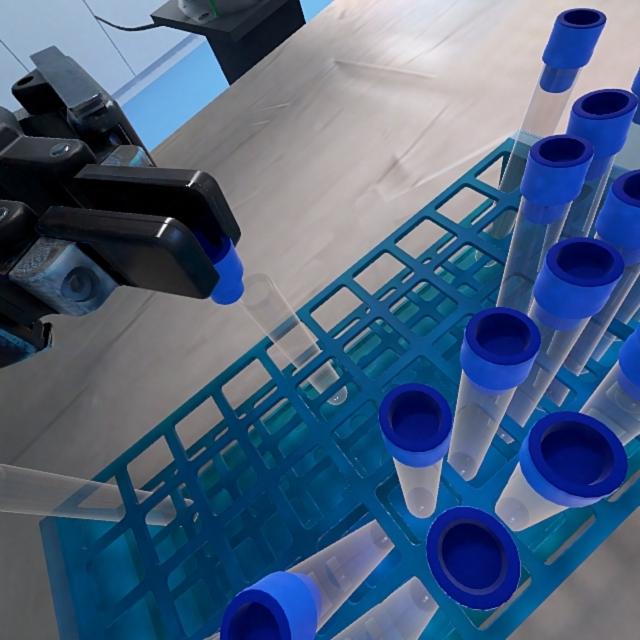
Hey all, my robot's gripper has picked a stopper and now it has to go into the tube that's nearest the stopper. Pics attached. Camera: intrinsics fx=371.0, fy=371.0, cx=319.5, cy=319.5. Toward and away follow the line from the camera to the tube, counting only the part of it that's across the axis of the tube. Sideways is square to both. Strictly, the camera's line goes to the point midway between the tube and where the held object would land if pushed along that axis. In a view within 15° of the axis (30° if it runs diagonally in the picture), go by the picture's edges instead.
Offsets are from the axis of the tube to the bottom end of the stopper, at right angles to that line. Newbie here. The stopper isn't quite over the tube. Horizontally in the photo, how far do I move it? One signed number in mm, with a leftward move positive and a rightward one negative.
-5.9 mm
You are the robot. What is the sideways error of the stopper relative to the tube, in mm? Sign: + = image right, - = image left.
-5.9 mm
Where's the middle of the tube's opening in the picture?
(254, 290)
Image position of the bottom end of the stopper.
(228, 292)
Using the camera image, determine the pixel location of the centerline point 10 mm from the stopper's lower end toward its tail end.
(216, 270)
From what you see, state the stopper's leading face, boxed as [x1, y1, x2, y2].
[211, 278, 245, 306]
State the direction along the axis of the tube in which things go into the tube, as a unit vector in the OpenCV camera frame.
[0.29, 0.47, 0.83]
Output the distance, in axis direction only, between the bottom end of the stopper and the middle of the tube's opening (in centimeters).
0.17
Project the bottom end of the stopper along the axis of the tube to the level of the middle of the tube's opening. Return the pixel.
(231, 295)
